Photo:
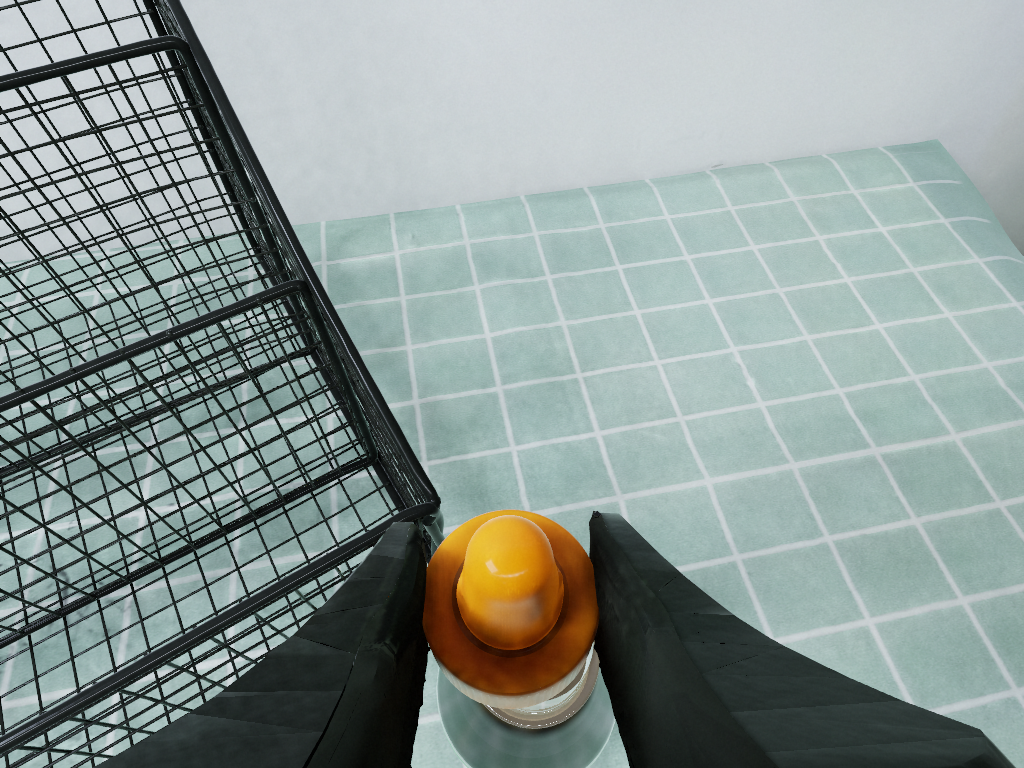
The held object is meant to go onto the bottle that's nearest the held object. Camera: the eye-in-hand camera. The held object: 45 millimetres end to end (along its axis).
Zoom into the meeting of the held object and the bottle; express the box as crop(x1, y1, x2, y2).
crop(300, 428, 640, 768)
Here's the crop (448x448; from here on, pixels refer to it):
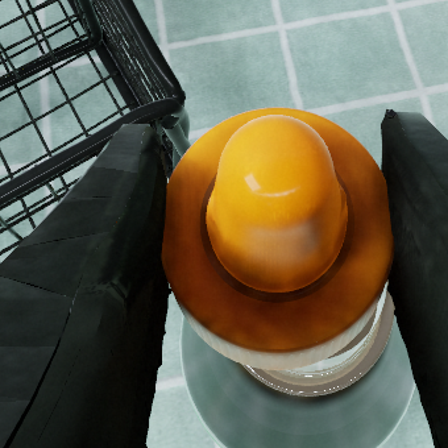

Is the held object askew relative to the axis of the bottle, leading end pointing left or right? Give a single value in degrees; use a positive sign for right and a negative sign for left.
0

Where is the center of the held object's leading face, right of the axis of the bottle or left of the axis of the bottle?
left

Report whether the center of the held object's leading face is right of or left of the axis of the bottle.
left

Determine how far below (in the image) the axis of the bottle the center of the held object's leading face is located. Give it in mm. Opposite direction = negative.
0.3

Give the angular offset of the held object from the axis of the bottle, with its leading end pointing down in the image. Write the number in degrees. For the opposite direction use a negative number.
-3

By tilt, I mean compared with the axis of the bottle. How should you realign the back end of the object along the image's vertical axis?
Tilt it up

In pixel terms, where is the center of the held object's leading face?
[277, 247]

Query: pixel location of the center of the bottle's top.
[307, 291]

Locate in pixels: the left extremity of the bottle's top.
[234, 291]

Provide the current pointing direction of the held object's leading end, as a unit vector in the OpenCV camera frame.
[0.00, 0.51, 0.86]

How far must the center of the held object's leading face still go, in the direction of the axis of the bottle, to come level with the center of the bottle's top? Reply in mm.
Hard to tell from nearly end-on: about 26 to 43 mm. A side view would settle it.

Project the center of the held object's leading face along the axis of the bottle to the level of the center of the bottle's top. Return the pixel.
[277, 293]

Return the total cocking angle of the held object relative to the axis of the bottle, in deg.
3
